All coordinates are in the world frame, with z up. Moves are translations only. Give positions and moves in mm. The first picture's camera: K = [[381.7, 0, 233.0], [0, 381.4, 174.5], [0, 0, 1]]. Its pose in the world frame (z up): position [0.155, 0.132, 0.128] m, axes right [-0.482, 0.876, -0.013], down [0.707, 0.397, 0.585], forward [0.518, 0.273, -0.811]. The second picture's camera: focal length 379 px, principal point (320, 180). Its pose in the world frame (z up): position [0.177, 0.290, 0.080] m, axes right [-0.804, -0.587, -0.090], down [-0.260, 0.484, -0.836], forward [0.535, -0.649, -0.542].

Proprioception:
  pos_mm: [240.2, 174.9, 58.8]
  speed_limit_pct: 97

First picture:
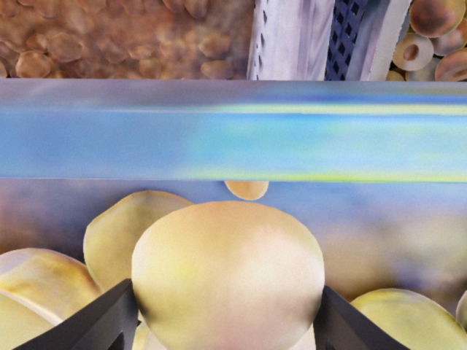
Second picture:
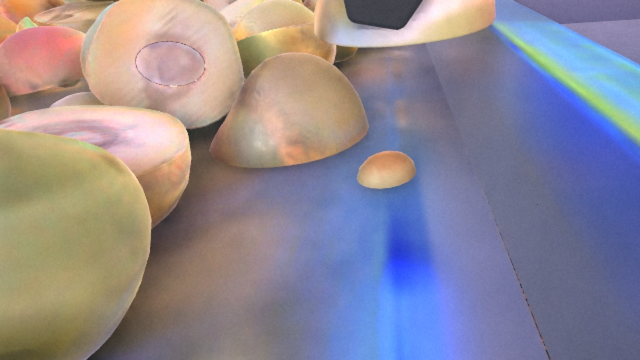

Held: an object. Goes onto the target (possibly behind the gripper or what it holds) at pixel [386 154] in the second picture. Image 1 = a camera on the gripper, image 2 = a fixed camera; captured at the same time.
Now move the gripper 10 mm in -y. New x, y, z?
[240.2, 164.9, 58.8]
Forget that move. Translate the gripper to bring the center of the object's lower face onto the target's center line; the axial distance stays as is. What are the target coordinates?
[240.8, 181.5, 58.8]
